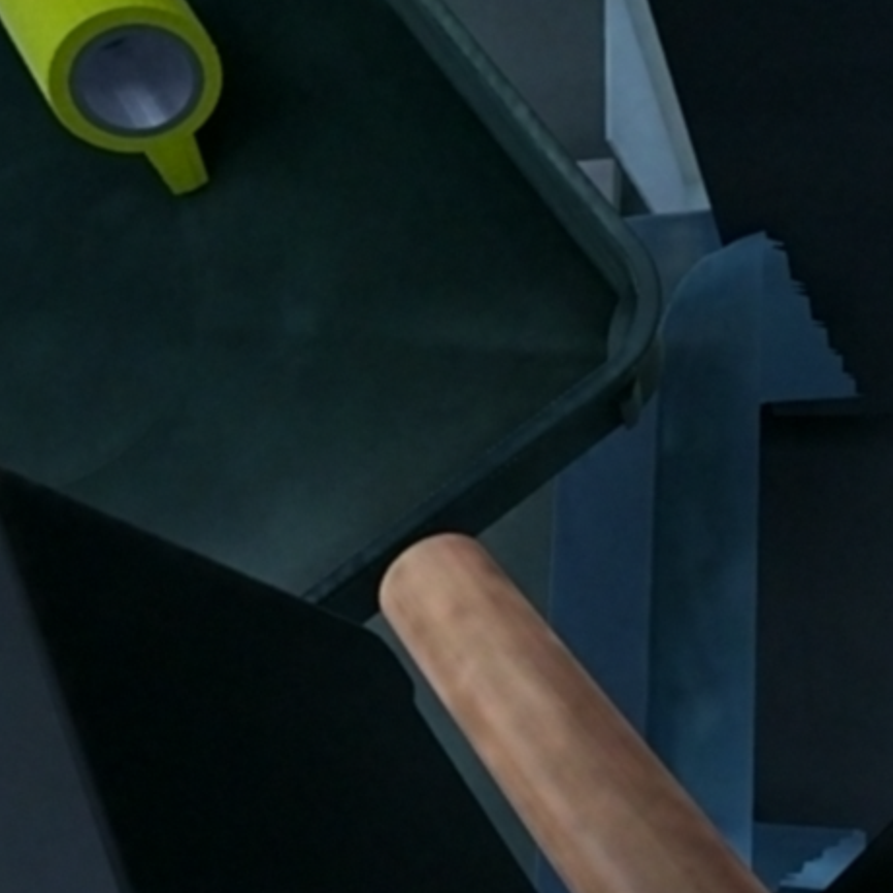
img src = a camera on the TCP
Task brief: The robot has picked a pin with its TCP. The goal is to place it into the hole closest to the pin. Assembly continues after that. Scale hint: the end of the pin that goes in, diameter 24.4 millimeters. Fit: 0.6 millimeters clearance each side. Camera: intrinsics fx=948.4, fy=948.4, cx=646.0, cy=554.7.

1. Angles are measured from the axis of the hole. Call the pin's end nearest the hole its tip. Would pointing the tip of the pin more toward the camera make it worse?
No
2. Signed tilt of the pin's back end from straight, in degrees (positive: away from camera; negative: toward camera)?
-20°
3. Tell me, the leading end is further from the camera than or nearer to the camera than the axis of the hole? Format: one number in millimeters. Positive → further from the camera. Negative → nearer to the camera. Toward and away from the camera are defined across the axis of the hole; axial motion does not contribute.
1.5
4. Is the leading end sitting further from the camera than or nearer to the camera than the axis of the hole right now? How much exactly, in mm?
1.5 mm further
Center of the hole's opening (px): (139, 83)
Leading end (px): (430, 575)
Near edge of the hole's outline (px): (113, 40)
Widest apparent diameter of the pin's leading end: 116 px
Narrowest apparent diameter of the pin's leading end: 74 px
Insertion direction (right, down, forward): [-0.55, -0.80, 0.24]
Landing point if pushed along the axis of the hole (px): (135, 91)
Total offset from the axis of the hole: 2.4 mm
